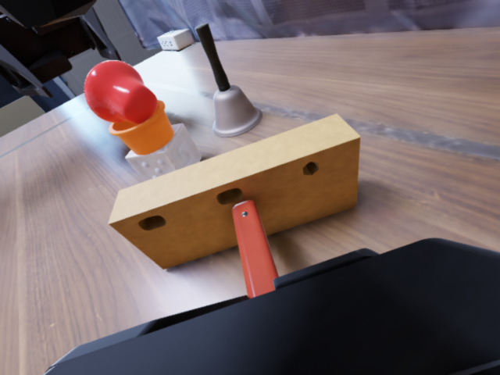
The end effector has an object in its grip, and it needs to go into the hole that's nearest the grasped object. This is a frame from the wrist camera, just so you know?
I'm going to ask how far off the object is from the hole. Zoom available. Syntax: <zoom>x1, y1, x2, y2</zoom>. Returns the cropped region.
<zoom>190, 160, 310, 280</zoom>
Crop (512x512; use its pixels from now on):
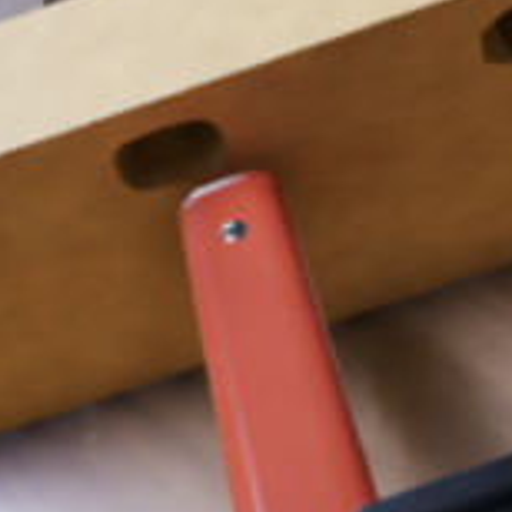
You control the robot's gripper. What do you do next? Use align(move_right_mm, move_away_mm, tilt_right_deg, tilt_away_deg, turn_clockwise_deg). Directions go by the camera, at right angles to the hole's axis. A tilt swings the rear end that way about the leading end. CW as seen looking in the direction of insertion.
align(-8.0, -8.5, -1, 4, 0)
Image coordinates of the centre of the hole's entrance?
(170, 155)
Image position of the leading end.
(229, 193)
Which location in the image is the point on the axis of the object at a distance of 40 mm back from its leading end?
(279, 397)
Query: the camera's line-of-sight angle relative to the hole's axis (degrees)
44 degrees
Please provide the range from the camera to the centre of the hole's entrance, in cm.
15.8 cm
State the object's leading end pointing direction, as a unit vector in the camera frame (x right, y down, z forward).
[-0.19, -0.61, 0.77]
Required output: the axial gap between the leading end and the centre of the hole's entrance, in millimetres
2.6 mm
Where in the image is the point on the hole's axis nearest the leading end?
(172, 167)
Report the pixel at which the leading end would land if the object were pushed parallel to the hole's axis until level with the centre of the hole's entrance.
(226, 182)
